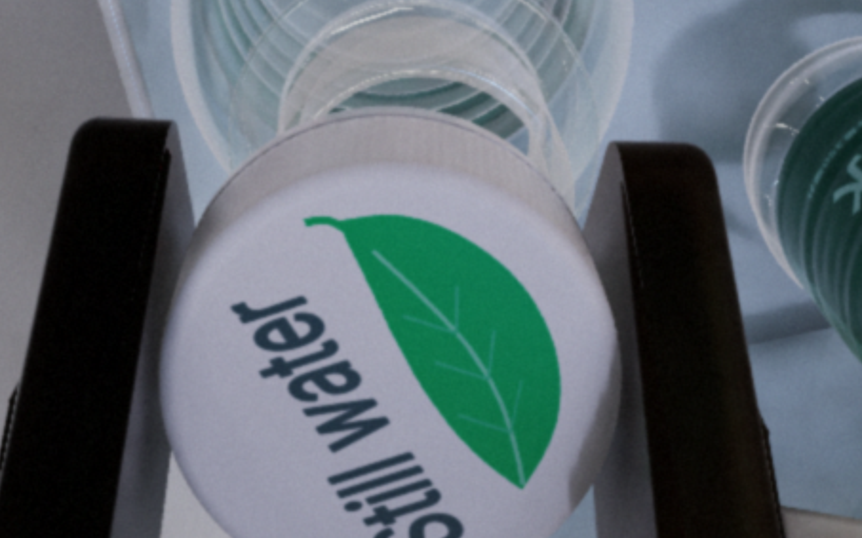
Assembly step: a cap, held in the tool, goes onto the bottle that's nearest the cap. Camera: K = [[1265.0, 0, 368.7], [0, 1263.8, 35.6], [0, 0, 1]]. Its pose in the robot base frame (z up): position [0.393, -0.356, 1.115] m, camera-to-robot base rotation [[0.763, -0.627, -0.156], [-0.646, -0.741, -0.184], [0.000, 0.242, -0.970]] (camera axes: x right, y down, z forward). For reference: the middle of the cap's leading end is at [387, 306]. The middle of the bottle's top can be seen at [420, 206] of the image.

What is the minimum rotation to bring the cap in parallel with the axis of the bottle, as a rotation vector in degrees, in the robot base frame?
[4, -3, 0]
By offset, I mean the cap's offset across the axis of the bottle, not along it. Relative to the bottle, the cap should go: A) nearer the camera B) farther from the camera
A
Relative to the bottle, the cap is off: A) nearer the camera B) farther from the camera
B
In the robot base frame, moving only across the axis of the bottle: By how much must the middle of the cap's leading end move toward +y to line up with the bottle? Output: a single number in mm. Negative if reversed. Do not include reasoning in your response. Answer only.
3
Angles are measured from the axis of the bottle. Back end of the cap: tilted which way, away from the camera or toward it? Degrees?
Toward the camera, 5°
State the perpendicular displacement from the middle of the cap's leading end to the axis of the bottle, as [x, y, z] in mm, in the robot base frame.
[6.4, 3.4, 0.0]
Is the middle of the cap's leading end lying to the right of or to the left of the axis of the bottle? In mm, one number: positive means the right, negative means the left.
-3
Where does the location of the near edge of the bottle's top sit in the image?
[410, 54]
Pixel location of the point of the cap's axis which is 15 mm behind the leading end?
[390, 388]
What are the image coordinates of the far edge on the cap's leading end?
[400, 497]
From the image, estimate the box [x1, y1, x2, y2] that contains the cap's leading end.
[181, 105, 592, 496]
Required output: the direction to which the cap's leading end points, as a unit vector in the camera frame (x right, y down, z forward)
[0.00, -0.16, 0.99]
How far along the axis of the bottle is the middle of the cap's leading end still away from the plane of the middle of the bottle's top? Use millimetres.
5 mm
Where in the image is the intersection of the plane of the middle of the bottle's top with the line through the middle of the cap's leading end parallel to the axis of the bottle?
[386, 281]
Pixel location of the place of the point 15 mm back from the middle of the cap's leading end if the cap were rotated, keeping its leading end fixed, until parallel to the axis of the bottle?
[390, 405]
